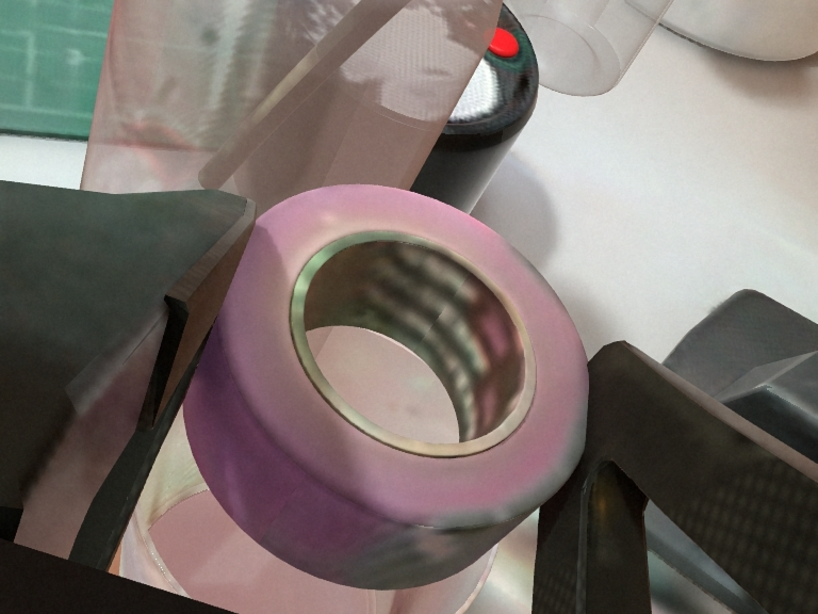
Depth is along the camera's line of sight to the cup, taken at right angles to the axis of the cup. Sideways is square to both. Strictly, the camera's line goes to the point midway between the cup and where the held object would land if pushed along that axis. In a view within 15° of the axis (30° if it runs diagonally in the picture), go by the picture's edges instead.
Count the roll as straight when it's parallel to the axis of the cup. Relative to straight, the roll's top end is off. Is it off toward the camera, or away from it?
away
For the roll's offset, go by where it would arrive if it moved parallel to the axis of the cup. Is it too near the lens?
Yes
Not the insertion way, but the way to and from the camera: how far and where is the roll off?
6.6 mm too close to the camera
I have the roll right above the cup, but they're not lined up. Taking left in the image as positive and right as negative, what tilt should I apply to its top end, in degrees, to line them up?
3°
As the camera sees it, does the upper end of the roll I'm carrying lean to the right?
Yes
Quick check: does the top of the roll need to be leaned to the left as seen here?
Yes.
